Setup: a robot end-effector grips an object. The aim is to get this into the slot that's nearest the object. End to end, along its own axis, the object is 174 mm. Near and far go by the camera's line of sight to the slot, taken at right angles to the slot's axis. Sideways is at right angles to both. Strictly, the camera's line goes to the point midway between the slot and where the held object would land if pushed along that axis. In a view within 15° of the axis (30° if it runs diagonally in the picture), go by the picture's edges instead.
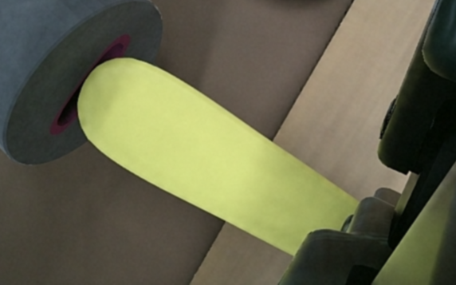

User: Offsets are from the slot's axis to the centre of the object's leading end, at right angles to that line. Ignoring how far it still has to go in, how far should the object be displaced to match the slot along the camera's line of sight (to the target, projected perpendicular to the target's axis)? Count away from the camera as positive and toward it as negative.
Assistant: +9 mm

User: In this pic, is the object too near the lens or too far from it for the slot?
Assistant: Too near

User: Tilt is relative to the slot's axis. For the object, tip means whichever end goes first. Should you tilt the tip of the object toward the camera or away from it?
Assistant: toward

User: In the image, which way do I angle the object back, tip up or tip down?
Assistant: Tip up

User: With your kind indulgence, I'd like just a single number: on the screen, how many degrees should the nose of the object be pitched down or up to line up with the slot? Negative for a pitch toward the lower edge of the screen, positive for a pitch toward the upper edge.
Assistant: +9°
